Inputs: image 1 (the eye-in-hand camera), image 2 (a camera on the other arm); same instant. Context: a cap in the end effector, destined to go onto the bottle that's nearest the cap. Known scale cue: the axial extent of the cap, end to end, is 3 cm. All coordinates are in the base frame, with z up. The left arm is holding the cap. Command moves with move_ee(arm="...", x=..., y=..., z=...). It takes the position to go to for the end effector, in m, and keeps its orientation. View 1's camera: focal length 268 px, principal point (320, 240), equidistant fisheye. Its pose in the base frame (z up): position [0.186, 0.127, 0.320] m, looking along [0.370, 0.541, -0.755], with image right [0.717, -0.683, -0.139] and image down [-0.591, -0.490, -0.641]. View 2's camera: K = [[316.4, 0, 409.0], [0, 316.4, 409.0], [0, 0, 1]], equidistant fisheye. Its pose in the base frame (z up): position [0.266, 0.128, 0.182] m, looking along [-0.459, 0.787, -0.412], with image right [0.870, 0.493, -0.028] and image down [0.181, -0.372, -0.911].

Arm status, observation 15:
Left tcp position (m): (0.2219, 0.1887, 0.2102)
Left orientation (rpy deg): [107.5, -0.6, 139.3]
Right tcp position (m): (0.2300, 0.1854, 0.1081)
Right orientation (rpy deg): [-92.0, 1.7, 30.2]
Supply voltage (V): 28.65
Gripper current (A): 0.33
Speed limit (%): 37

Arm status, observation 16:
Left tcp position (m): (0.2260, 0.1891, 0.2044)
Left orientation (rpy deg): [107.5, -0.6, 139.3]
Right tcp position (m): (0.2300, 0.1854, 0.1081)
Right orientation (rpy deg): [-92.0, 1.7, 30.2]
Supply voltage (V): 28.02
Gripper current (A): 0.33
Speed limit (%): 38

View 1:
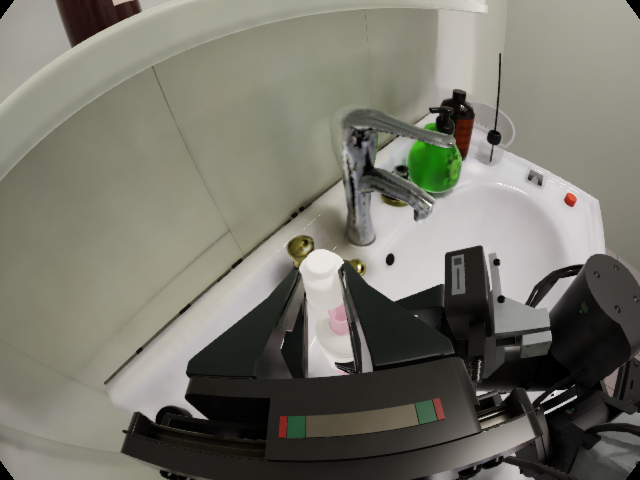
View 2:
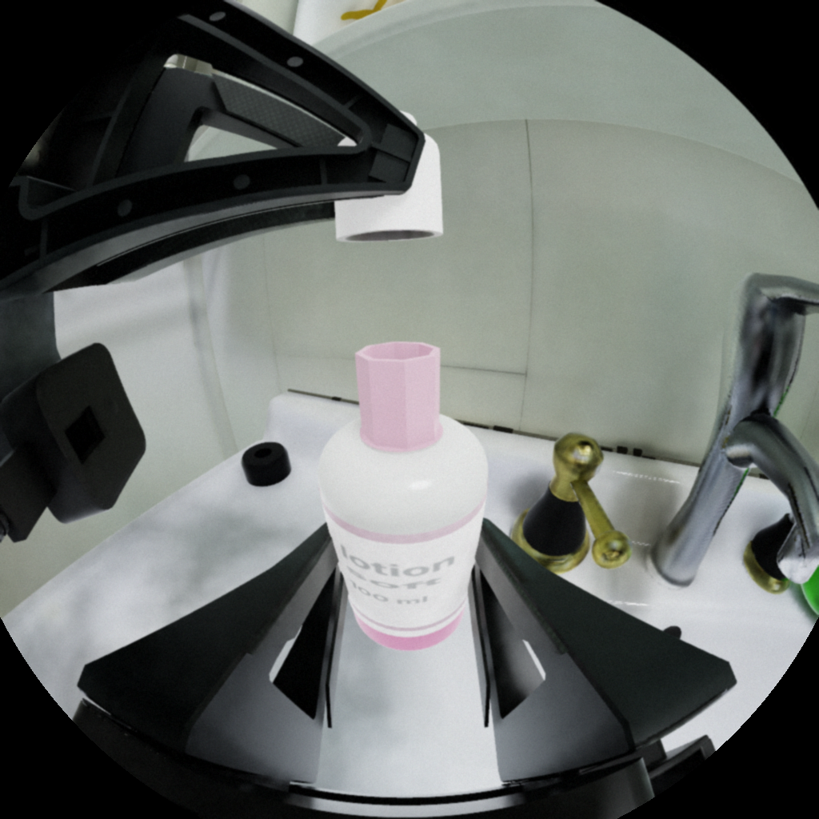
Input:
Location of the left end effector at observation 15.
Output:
(0.2219, 0.1887, 0.2102)
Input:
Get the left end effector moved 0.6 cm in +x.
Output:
move_ee(arm="left", x=0.2320, y=0.1891, z=0.2044)
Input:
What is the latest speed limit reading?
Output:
38%
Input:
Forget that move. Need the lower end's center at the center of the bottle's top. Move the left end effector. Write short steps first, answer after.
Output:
Now at (0.2260, 0.1891, 0.2044)
Move by (0.0042, -0.0050, -0.0253)
x: 0.2260 + 0.0042 = 0.2302
y: 0.1891 - 0.0050 = 0.1841
z: 0.2044 - 0.0253 = 0.1791
Answer: move_ee(arm="left", x=0.2302, y=0.1841, z=0.1791)
